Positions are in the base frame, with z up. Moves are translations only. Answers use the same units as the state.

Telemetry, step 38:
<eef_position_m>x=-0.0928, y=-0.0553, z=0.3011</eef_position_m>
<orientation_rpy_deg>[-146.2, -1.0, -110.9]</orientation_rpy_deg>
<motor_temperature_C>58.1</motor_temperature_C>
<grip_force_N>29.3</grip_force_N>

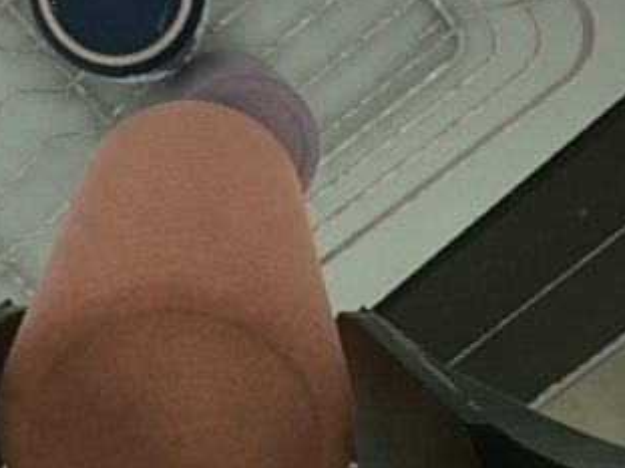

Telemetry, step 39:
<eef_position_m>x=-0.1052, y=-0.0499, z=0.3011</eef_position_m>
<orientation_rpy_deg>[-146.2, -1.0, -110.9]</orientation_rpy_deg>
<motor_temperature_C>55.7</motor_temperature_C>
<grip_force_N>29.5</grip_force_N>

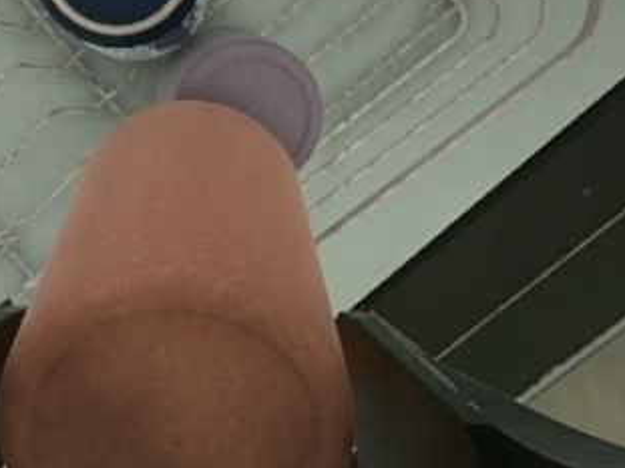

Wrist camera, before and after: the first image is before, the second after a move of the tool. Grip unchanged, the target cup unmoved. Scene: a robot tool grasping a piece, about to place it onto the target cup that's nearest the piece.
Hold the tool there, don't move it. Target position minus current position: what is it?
x=0.0000, y=0.0000, z=0.0000
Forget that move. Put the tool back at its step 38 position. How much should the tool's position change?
x=0.0124, y=-0.0054, z=0.0000
